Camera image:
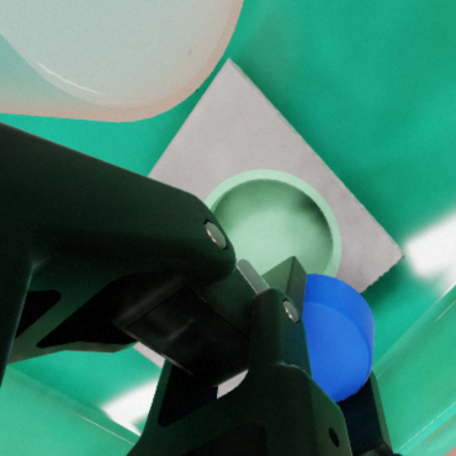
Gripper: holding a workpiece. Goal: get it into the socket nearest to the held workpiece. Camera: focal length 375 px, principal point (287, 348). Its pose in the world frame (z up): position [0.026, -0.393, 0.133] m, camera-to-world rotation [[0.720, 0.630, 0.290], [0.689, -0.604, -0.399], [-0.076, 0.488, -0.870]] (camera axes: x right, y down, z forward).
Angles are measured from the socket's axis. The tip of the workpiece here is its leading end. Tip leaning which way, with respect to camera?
Toward the camera.
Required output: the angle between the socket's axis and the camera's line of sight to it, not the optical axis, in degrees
17
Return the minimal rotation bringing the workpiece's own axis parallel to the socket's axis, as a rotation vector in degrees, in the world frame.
[-10, 2, 0]
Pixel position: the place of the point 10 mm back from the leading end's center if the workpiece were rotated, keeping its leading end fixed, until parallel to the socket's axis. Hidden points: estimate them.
(314, 342)
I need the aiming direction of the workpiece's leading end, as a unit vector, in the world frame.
[0.03, 0.18, -0.98]
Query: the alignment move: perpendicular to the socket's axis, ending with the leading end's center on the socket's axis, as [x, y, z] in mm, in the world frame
[-27.7, 5.8, 0.0]
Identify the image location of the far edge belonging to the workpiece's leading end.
(305, 372)
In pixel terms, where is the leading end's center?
(315, 328)
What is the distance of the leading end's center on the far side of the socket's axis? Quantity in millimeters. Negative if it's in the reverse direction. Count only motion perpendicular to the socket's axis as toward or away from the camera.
20.3
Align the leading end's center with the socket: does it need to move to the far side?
no
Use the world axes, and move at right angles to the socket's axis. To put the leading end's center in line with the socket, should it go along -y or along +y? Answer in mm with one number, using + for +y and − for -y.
5.8
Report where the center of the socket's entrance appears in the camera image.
(266, 251)
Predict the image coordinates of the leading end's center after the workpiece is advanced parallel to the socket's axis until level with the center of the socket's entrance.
(315, 321)
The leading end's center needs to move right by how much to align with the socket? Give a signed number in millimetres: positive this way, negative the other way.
-19.7
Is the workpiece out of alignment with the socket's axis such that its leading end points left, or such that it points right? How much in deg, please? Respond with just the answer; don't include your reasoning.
7° right
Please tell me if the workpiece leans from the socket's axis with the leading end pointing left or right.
right
